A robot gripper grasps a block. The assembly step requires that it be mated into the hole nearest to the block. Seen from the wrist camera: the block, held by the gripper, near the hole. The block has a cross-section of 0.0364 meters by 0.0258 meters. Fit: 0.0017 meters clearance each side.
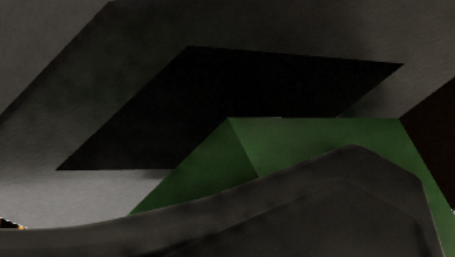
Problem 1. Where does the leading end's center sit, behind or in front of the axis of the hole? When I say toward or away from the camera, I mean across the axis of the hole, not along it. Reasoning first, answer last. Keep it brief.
Leading end at [261, 170], hole at [235, 115]
Gap along the axis ≈ 3.9 mm
Pushed straight in, it lands at [251, 146]
Its miss has a component of 34.7 px away from the viewer
Scale that way ≈ 2.68 px/mm
Offset = 34.7 / 2.68 = 12.9 mm
Answer: behind
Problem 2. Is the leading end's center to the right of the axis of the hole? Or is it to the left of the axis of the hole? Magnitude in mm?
0.4 mm right
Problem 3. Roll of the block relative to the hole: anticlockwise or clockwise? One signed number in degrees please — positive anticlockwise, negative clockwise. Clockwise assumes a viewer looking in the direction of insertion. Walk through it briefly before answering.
Across its leading end, its midline runs from [207, 219] to [320, 117]
Matched to the hole, that would run from [209, 219] to [318, 117]
So it's rolled about 2° clockwise
Answer: -2
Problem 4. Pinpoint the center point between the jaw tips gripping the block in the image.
[311, 222]
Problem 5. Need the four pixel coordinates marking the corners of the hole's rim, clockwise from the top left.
[54, 170], [187, 45], [405, 63], [271, 167]
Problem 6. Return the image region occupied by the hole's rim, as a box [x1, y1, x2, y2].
[54, 45, 405, 170]
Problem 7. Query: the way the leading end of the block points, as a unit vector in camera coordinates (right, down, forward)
[-0.43, -0.81, 0.39]
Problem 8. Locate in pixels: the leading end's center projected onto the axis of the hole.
[246, 141]
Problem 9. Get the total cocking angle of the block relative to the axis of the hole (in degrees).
5
